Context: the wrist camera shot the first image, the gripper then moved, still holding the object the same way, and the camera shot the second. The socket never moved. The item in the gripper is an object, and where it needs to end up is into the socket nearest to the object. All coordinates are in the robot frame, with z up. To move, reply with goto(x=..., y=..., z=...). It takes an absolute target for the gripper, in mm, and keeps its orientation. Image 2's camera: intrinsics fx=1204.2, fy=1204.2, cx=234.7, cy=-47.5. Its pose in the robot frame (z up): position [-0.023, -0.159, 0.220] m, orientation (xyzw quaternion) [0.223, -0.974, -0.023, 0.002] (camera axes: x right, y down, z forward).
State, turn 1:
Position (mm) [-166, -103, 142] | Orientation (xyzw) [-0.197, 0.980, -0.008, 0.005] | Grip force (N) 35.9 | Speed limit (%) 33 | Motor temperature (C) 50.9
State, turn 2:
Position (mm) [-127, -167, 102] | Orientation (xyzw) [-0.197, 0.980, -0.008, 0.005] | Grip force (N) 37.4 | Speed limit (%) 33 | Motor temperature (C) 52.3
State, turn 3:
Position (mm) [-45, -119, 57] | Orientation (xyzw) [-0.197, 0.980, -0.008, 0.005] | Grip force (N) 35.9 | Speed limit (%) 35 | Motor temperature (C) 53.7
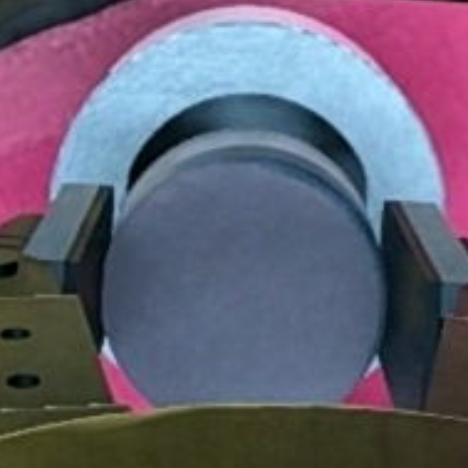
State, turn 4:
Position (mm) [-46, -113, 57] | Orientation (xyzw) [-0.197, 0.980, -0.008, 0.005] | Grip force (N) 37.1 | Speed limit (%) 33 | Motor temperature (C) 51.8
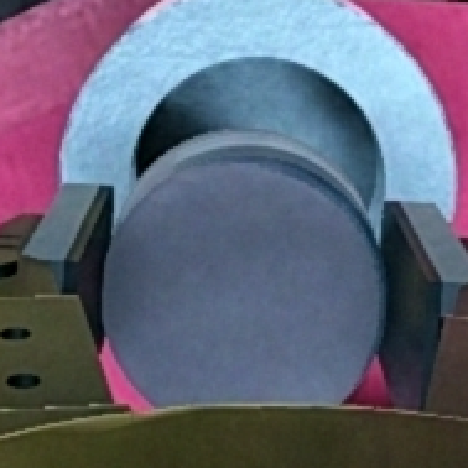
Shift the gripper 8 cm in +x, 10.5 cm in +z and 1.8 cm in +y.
goto(x=34, y=-95, z=162)
